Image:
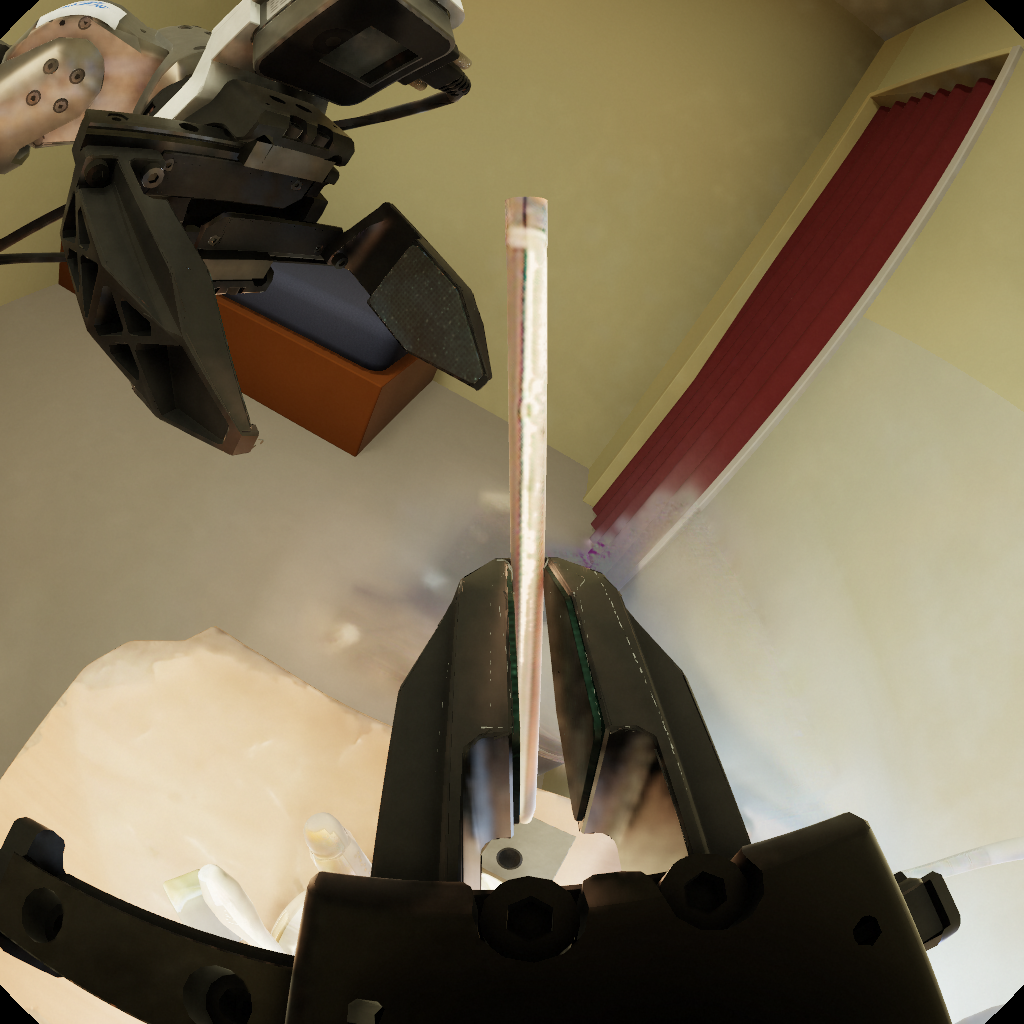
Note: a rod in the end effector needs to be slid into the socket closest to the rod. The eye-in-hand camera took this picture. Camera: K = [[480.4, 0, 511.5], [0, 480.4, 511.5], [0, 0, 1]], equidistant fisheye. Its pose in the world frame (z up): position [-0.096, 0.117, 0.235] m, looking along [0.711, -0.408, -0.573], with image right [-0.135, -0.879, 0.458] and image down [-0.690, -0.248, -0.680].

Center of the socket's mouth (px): (509, 858)
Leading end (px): (524, 818)
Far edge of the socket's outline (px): (512, 849)
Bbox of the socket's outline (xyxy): [498, 849, 520, 867]
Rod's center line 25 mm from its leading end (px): (525, 779)
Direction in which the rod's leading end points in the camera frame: [0.01, 0.91, 0.41]
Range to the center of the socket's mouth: 20.2 cm
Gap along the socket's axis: 32 mm
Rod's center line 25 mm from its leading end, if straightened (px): (538, 780)
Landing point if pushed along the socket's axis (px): (510, 854)

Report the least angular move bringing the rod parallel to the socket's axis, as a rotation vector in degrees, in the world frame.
[9, -3, -2]

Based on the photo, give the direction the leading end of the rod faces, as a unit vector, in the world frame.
[-0.33, -0.40, -0.85]

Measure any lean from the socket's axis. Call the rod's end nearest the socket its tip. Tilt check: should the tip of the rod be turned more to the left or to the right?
left

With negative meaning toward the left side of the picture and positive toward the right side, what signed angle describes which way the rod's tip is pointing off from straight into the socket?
+8.9°

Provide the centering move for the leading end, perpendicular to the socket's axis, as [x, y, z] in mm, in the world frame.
[-1.8, 1.0, 0.3]

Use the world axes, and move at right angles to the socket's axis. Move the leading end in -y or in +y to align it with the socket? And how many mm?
+y, 1 mm

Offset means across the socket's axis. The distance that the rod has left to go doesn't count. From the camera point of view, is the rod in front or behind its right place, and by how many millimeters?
Behind, 2 mm

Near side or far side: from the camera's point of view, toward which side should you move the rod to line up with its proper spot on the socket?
Near side
